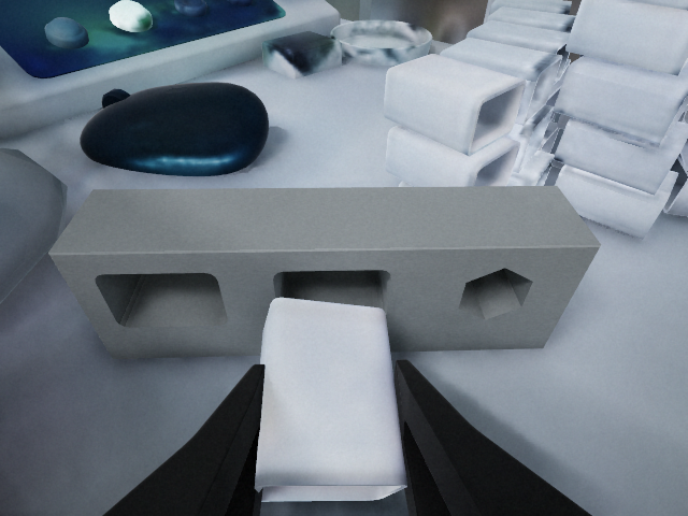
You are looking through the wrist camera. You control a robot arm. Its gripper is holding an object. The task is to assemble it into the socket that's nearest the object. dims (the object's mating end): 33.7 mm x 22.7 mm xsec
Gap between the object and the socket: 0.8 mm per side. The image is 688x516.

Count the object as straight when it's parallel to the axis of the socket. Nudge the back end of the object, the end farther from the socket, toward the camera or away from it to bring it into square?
Toward the camera
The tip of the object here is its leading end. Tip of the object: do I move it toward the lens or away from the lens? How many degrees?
Away from the lens, 11°
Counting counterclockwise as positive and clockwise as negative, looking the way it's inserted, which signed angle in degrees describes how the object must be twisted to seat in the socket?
14°
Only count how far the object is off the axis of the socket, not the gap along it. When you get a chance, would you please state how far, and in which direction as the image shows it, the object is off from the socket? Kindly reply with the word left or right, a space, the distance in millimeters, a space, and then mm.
left 3.0 mm
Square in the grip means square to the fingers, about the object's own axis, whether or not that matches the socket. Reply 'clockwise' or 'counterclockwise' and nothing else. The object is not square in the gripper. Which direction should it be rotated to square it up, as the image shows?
counterclockwise
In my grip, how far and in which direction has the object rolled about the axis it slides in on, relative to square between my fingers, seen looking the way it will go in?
14° clockwise
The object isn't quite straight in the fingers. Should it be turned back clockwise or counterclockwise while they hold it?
It should be turned back counterclockwise, 14 degrees.
